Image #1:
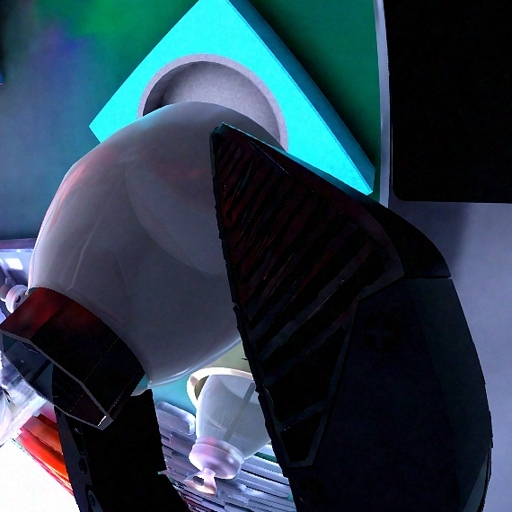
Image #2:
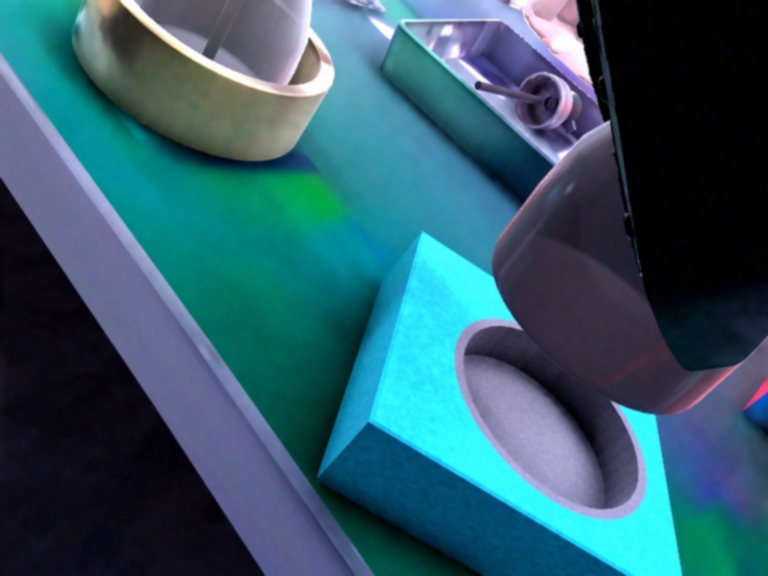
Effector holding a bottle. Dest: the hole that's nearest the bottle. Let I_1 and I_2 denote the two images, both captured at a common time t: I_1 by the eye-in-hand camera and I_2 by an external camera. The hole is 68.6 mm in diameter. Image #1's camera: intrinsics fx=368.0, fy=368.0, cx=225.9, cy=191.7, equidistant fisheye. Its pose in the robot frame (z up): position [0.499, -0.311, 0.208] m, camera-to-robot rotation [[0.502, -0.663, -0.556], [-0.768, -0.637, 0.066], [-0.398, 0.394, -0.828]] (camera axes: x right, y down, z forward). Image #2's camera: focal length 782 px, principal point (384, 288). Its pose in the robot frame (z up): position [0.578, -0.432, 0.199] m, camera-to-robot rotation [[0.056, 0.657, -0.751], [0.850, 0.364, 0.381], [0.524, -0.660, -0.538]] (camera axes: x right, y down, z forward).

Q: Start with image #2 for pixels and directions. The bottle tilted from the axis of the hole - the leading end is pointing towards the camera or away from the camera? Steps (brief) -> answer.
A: If it were straight, the bottle would be seen about 66° from end-on
It's seen about 64° from end-on
Its back end leans 66 - 64 = 2° towards the camera, so its leading end points away from the camera
Final answer: Away
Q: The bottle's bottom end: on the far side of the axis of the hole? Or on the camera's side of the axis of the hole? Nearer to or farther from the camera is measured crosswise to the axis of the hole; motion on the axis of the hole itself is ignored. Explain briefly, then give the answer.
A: Image #2: leading end at (592, 319), hole at (552, 410)
Image #1: leading end at (207, 196), hole at (205, 138)
Let g be the gap along the axis, d the offset away from image #2's camera, and s the offset downward in image #2
s ≈ -11.4 mm
In image #2 it looks 24.7 mm out along the axis: 0.86 g + 0.51 d + 0.01 s = 24.7
In image #1 it looks 9.4 mm out along the axis: 0.52 g + 0.8 d - 0.3 s = 9.4
Solving: g = 39.7 mm, d = -18.4 mm
Final answer: Camera's side
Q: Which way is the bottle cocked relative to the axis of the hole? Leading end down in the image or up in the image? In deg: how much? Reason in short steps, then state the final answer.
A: Leading end at (592, 319)
10 mm back along its center line: (615, 293)
If it were straight, that would be at (617, 295)
The difference has a component of 2.3 px up in the image
At about 3.86 px/mm, that's 2.3 / 3.86 = 0.6 mm
Its back end leans asin(0.6 / 10) = 3° that way, so its leading end points down in the image
Final answer: 3° down
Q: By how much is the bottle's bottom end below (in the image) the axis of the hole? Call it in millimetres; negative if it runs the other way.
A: -11.4
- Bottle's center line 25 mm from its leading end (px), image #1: (173, 237)
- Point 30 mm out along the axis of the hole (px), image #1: (169, 160)
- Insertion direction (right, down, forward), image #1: [0.40, -0.39, 0.83]
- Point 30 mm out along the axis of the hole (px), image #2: (618, 351)
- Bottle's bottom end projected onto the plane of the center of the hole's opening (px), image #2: (503, 404)
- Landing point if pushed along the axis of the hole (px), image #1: (248, 159)
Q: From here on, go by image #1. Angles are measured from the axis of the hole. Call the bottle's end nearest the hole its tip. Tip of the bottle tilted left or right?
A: Left
